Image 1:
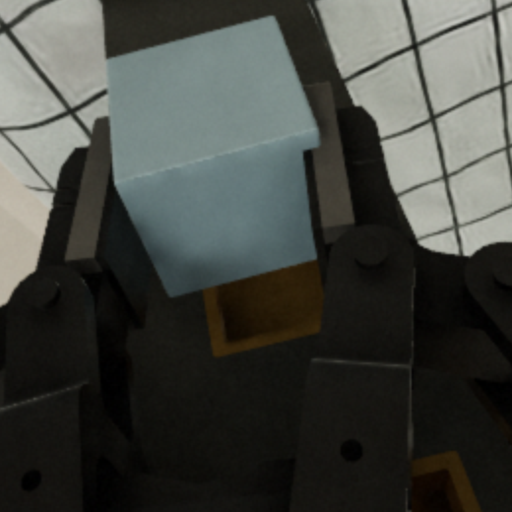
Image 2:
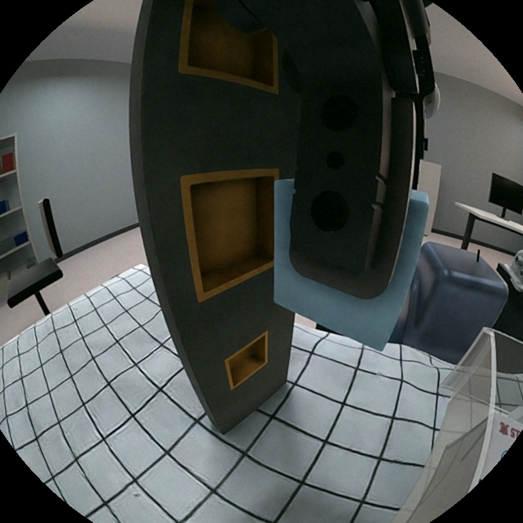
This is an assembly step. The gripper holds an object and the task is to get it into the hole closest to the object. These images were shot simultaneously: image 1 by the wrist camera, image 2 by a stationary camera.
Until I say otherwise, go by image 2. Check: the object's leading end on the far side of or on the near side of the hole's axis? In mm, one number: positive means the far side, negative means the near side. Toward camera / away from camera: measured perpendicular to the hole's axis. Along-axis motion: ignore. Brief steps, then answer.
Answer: Image 2: leading end at (307,232), hole at (240,230)
Image 1: leading end at (238,212), hole at (286,260)
Let g be the gap along the axis, d the offset away from image 2's camera, and s the offset downward in image 2
s ≈ -5.7 mm
In image 2 it looks 20.9 mm out along the axis: 0.68 g + 0.74 d + 0.04 s = 20.9
In image 1 it looks -8.7 mm across the axis (right is positive): -0.94 d + 0.33 s = -8.7
Solving: g = 23.2 mm, d = 7.3 mm
Answer: 7.3
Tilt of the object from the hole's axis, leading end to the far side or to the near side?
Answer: Near side
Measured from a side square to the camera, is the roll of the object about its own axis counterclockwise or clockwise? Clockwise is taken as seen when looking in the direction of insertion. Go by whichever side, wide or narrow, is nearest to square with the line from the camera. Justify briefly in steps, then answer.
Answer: Across its leading end, its midline runs from (304,280) to (309,177)
Square to the camera, that would run from (294,284) to (319,180)
So it's rolled about 20° counterclockwise
Answer: Counterclockwise
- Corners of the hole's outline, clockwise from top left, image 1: (202,221), (339,188), (384,305), (224,343)
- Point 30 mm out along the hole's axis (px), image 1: (271,175)
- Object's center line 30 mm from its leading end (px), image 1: (207,111)
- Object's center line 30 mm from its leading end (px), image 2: (398,258)
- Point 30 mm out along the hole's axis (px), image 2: (308,252)
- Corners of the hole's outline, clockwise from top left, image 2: (189,184), (274,175), (273,260), (203,293)
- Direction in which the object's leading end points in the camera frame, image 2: [-0.74, -0.28, 0.62]
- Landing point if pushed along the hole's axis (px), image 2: (257,219)
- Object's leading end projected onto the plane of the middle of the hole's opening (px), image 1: (253,275)
